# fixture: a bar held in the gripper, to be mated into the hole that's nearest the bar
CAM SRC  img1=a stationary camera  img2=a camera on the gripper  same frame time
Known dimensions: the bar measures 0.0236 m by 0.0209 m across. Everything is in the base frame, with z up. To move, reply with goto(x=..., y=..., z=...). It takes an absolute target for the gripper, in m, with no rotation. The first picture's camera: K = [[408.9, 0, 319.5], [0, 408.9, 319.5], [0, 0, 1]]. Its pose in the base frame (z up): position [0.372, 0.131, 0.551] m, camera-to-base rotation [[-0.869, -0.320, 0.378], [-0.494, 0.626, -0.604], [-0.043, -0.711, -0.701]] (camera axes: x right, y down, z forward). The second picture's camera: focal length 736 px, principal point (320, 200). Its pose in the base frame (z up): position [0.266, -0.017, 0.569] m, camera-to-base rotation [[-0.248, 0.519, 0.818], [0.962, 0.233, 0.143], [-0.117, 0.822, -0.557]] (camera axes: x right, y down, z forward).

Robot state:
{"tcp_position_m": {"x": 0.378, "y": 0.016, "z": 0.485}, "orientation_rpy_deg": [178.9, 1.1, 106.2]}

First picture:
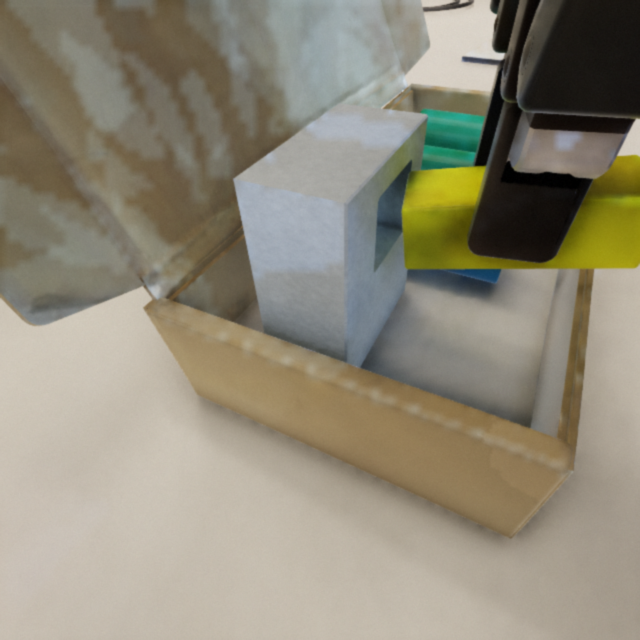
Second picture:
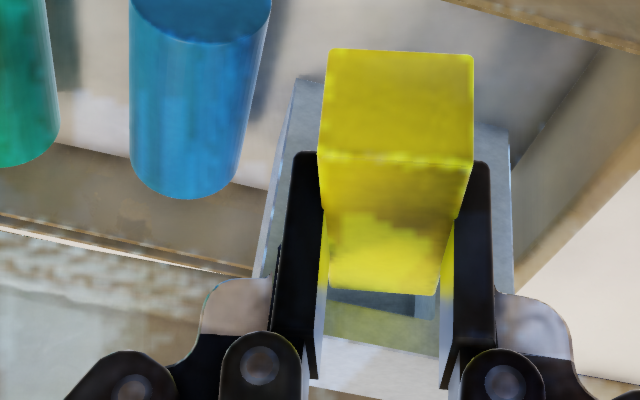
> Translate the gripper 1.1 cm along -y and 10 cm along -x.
goto(x=0.278, y=0.005, z=0.485)
